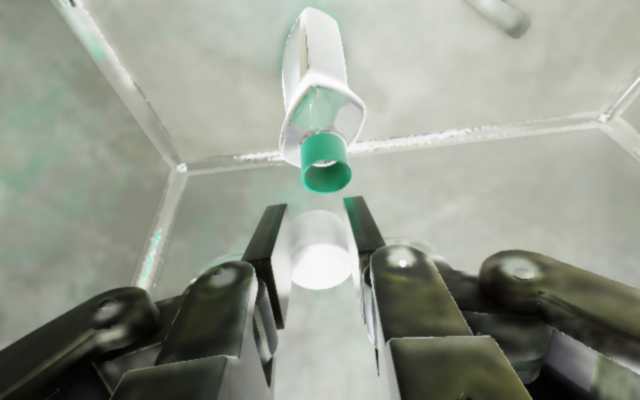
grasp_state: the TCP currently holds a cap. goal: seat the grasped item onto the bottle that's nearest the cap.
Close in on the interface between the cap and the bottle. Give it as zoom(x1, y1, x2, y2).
zoom(240, 120, 430, 310)
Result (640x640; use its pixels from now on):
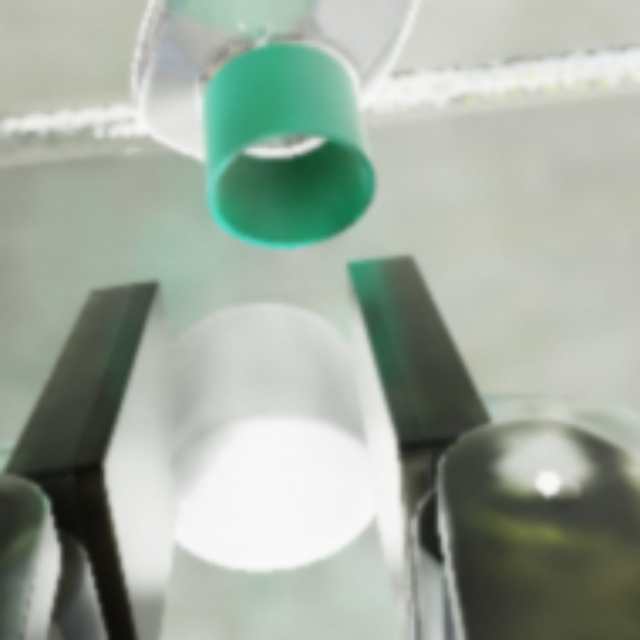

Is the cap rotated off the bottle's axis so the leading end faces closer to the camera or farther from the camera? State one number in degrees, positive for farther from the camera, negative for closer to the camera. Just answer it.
+17

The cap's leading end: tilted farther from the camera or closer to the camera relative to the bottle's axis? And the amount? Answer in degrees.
Farther, 17 deg

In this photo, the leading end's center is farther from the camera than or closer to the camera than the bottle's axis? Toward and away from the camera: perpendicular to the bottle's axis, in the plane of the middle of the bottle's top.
Farther

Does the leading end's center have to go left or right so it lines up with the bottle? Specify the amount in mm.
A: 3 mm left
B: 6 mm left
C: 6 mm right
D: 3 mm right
C

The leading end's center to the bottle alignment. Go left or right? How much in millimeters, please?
Right, 6 mm
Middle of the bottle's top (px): [291, 193]
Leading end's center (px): [258, 382]
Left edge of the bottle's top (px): [206, 203]
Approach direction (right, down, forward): [-0.09, -0.78, 0.62]
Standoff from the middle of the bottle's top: 18 mm
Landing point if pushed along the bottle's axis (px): [247, 266]
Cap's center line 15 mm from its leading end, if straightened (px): [270, 501]
